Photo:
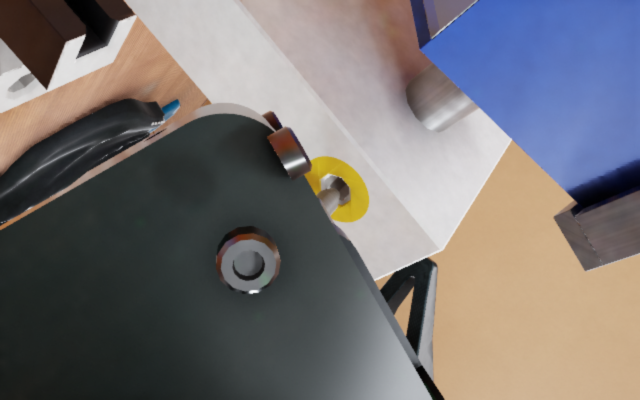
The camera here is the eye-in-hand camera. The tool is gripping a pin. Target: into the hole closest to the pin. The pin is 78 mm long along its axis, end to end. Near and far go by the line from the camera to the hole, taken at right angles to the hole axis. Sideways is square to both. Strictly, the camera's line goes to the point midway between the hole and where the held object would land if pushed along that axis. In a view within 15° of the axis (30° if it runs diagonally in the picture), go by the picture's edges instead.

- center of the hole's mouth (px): x=335, y=190
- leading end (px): x=334, y=192
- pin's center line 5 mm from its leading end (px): x=327, y=200
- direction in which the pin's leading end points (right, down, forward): [0.49, -0.52, 0.70]
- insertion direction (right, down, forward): [0.52, -0.52, 0.68]
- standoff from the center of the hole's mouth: 1.1 mm
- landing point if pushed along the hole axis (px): x=336, y=191
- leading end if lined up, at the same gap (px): x=333, y=191
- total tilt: 2 degrees
